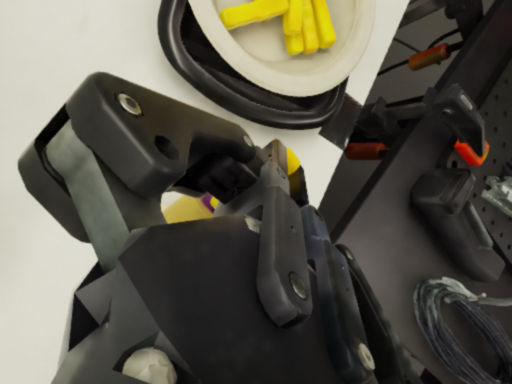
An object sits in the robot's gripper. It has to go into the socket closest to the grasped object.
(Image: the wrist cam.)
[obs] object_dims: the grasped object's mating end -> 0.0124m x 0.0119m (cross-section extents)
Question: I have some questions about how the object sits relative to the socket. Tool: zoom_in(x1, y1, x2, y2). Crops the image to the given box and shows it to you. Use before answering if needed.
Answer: zoom_in(180, 150, 280, 250)
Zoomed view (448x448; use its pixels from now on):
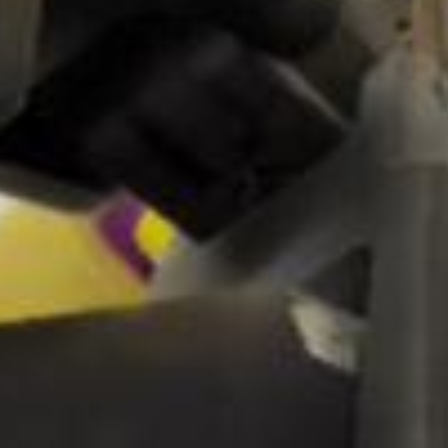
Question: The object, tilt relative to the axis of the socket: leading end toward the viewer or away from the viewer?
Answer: Away
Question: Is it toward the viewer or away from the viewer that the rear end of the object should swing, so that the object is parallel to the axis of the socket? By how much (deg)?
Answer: 12.2° away
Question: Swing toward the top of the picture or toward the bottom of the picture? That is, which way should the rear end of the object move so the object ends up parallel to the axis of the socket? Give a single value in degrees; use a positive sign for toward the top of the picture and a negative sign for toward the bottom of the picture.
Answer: 4.5
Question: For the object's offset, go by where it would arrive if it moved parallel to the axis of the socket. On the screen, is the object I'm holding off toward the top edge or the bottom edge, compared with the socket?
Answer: bottom
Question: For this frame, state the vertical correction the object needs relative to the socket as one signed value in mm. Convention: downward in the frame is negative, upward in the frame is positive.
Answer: +2.4 mm
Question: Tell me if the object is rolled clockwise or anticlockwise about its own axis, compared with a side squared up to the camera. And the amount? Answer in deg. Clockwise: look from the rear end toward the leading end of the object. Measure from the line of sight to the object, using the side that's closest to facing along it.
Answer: 16.2° anticlockwise
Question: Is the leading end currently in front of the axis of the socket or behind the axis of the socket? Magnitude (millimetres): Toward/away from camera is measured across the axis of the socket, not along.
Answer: 5.6 mm in front
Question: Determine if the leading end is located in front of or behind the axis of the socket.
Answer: In front
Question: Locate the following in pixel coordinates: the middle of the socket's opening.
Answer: x=143, y=242
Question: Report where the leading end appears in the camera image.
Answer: x=167, y=247
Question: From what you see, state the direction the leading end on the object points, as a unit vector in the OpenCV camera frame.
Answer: [-0.75, 0.44, 0.50]
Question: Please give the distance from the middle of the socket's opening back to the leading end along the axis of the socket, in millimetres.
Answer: 4.9
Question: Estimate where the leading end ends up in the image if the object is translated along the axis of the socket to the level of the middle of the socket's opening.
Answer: x=139, y=269
